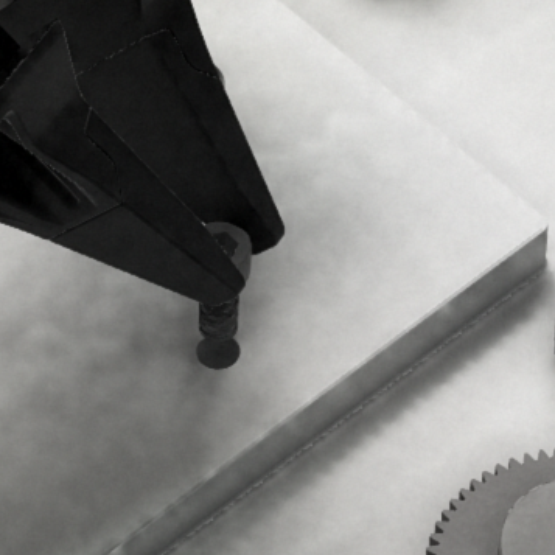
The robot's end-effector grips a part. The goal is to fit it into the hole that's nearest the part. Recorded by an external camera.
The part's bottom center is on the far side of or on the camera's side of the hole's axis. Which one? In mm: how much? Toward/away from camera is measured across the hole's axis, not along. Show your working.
Bottom at [218, 327], hole at [218, 351]
Gap along the axis ≈ 3.3 mm
Pushed straight in, it lands at [218, 337]
Its miss has a component of 14.1 px away from the camera
Scale that way ≈ 3.83 px/mm
Offset = 14.1 / 3.83 = 3.7 mm
Answer: 3.7 mm to the far side
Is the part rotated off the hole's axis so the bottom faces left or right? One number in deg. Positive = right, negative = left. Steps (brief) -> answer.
Bottom at [218, 327]
10 mm back along its center line: [218, 299]
If it were straight, that would be at [217, 297]
The difference has a component of 1.6 px right
At about 4.87 px/mm, that's 1.6 / 4.87 = 0.3 mm
Its upper end leans asin(0.3 / 10) = 2° that way, so its bottom points left
Answer: -2
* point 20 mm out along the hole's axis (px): [215, 292]
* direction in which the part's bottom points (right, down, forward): [-0.04, 0.56, 0.83]
